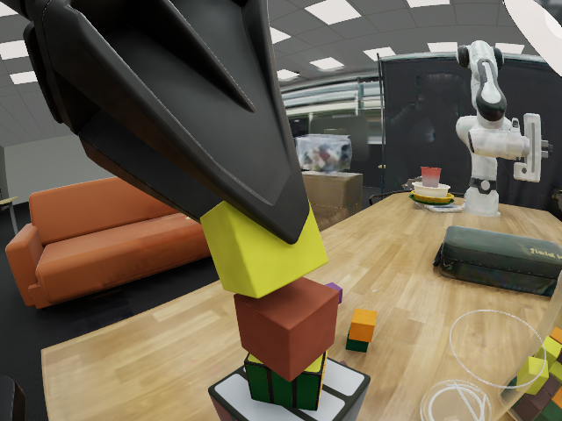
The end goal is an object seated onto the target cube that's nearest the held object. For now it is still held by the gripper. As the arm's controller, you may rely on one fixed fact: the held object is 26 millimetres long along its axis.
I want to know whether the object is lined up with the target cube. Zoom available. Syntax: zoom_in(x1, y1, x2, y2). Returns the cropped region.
zoom_in(180, 200, 400, 420)
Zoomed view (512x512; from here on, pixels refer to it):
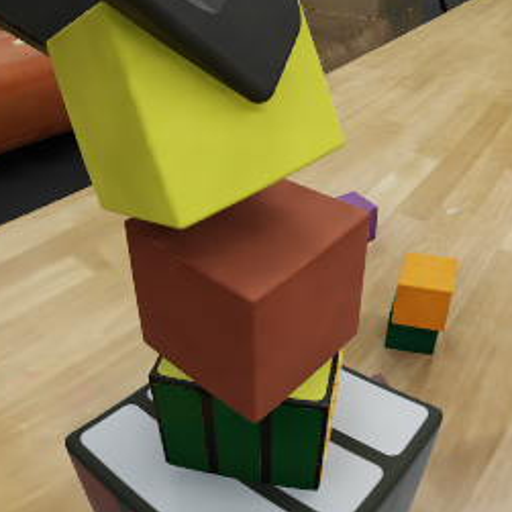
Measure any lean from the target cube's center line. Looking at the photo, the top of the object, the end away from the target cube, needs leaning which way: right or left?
right
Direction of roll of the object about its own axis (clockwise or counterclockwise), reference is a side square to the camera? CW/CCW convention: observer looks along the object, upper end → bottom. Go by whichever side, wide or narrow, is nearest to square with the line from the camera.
counterclockwise
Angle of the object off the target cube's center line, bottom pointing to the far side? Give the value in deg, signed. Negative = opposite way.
-16
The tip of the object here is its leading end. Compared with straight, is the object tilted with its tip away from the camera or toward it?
It's tilted with its tip toward the camera.
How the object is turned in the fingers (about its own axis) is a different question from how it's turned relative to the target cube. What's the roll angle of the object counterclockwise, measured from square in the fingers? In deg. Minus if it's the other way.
+1
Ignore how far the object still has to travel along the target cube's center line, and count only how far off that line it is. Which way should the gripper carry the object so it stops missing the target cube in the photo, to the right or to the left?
It should carry it to the right.
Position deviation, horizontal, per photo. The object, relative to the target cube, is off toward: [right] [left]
Left
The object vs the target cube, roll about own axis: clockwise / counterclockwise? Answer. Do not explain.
clockwise
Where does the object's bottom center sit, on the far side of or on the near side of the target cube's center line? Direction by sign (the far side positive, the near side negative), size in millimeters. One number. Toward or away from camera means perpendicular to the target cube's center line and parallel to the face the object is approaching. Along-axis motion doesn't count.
-1.9
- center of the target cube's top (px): (247, 217)
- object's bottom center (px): (217, 182)
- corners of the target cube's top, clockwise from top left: (120, 219), (244, 159), (373, 209), (252, 302)
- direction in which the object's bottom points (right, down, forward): [0.31, 0.95, -0.03]
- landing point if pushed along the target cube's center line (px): (219, 226)
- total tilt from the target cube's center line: 22°
